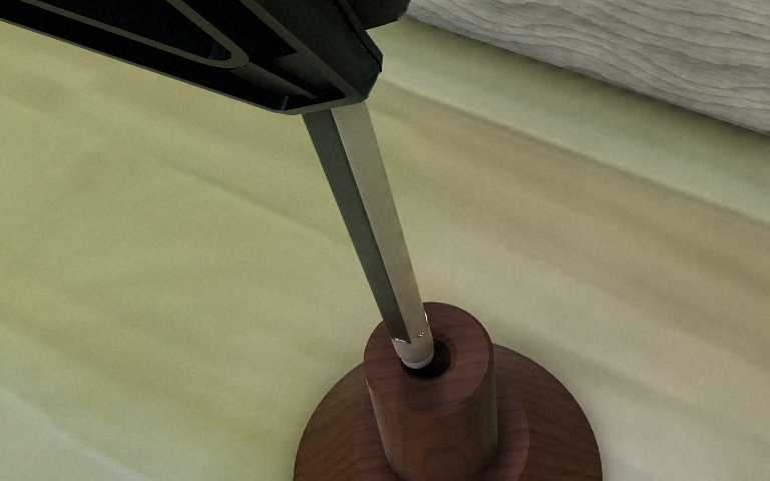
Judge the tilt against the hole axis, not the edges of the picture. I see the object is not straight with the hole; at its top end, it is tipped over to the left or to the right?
It is tipped to the left.
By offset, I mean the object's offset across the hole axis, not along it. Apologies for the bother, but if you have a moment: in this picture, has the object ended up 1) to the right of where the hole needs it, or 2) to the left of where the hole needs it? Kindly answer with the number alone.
2
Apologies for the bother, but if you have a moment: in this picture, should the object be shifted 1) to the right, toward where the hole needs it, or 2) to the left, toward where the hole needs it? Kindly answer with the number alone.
1
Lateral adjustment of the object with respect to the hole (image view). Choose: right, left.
Right
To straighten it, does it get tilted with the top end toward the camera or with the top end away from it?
Top away
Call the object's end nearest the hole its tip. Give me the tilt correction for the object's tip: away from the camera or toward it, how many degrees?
Toward the camera, 12.6°
